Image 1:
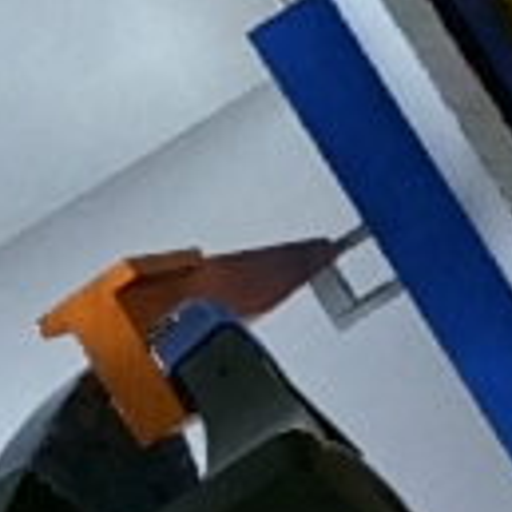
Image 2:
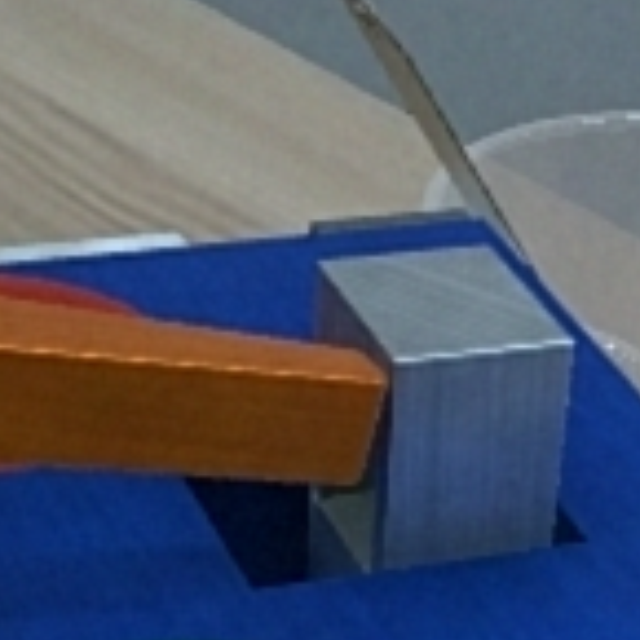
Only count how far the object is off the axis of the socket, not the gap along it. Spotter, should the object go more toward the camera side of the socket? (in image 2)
No
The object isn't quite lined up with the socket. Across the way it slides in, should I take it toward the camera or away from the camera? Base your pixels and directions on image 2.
away
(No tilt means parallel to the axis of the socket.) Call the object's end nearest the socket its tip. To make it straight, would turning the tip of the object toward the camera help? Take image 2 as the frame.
Yes
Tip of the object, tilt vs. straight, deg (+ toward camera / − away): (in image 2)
-12°
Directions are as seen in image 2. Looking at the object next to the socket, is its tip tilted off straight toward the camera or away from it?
Its tip is tilted off away from the camera.
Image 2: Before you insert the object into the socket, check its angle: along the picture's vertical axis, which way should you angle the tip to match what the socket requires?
Up
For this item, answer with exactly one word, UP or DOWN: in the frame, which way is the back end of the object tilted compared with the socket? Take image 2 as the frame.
UP
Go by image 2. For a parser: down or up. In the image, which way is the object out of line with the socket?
up
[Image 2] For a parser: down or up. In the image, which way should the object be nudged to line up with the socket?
down
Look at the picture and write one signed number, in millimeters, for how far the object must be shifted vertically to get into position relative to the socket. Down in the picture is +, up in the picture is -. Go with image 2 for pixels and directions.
+2.9 mm
